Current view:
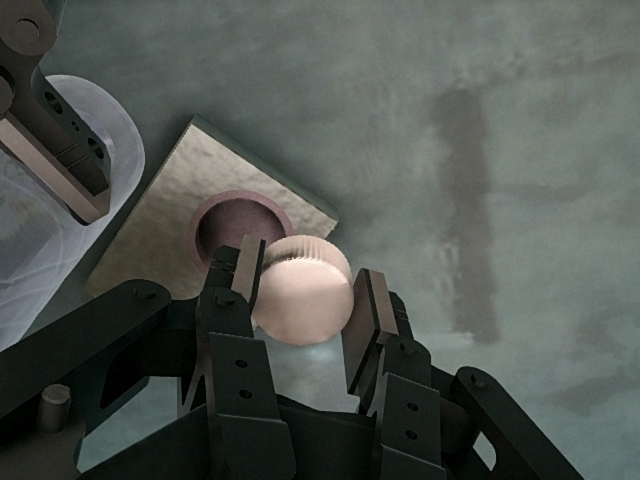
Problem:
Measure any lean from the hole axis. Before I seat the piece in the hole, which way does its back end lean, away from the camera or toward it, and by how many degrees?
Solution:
Away from the camera, by 5 degrees.
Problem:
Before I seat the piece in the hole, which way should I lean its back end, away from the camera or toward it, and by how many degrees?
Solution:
Toward the camera, by 5 degrees.
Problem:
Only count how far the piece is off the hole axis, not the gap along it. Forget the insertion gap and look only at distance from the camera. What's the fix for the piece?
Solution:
Move it away from the camera.
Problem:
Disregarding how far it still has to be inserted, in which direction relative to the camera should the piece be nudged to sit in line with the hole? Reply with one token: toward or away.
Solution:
away
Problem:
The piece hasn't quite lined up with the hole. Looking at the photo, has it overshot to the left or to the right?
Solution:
It has overshot to the right.
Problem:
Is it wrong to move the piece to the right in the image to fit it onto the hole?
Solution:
Yes
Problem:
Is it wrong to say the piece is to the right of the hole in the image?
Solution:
No
